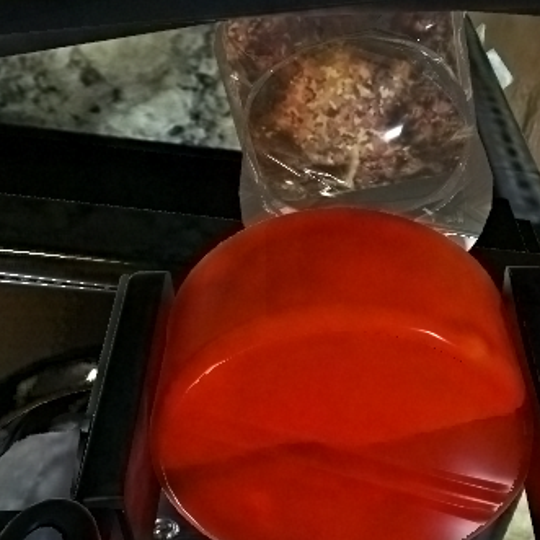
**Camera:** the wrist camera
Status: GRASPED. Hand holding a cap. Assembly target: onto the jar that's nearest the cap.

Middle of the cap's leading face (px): [338, 343]
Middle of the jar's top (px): [365, 200]
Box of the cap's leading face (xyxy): [168, 205, 506, 456]
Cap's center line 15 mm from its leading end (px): [340, 420]
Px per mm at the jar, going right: 5.0
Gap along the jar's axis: 31.0 mm
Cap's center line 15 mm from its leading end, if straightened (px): [342, 420]
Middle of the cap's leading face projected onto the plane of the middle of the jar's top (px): [332, 223]
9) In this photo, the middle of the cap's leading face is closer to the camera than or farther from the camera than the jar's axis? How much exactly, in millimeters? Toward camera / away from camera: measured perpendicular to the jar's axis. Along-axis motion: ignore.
5.1 mm farther
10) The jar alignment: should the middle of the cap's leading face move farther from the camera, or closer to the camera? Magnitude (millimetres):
5.1 mm closer
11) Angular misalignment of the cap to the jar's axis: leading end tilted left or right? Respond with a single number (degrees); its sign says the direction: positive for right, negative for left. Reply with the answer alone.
0.9
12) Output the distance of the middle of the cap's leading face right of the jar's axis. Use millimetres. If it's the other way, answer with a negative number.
-7.1
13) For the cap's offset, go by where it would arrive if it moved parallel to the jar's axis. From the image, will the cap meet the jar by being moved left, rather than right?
No
